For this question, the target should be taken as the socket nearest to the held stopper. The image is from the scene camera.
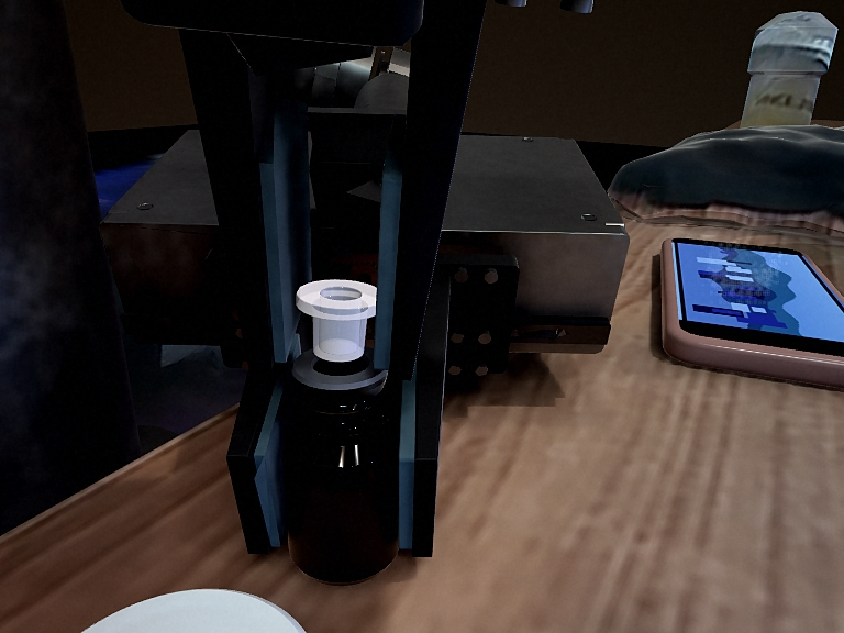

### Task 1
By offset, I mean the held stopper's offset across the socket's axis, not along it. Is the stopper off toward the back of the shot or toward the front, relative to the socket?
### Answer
Toward the back

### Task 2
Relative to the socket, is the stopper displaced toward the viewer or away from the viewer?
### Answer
Away from the viewer

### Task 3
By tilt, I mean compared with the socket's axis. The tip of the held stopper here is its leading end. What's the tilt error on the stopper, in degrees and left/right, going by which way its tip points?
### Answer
3° left
